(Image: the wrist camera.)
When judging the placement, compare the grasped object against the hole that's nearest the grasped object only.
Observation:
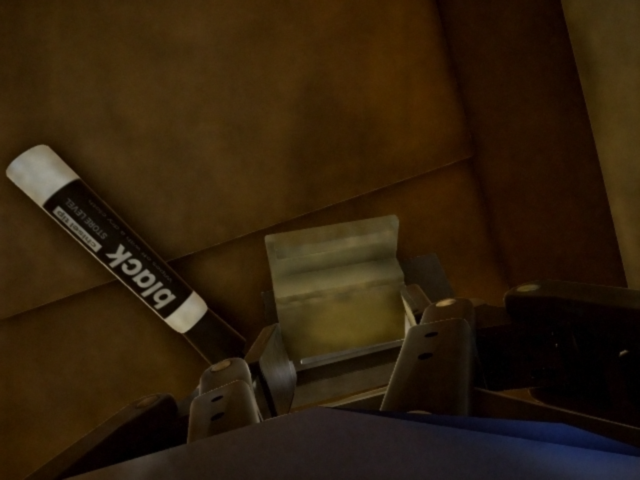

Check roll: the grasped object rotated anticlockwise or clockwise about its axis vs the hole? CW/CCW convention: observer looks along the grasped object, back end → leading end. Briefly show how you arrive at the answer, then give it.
Across its leading end, its midline runs from (282,340) to (397,318)
Matched to the hole, that would run from (282,341) to (396,317)
So it's rolled about 2° clockwise
So: clockwise
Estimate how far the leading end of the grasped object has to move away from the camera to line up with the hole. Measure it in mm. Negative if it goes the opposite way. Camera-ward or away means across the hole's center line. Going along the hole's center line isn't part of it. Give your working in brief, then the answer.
Leading end at (340,329), hole at (351,325)
Gap along the axis ≈ 9.3 mm
Pushed straight in, it lands at (341,339)
Its miss has a component of 13.5 px nearer to the camera
Scale that way ≈ 2.43 px/mm
Offset = 13.5 / 2.43 = 5.6 mm
So: 5.6
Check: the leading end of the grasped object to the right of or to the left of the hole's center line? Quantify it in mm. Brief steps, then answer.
Leading end at (340,329), hole at (351,325)
Gap along the axis ≈ 9.3 mm
Pushed straight in, it lands at (341,339)
Its miss has a component of 10.5 px to the left
Scale that way ≈ 2.59 px/mm
Offset = 10.5 / 2.59 = 4.1 mm
So: 4.1 mm left
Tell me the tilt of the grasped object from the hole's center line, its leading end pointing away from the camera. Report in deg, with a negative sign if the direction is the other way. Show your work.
Leading end at (340,329)
30 mm back along its center line: (338,272)
If it were straight, that would be at (339,289)
The difference has a component of 18.8 px further from the camera
At about 2.76 px/mm, that's 18.8 / 2.76 = 6.8 mm
Its back end leans asin(6.8 / 30) = 13° that way, so its leading end points nearer to the camera
So: -13
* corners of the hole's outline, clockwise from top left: (290,315), (396,290), (414,336), (301,364)
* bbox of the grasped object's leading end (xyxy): [279, 299, 405, 363]
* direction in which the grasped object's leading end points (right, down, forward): [0.05, 0.75, 0.66]
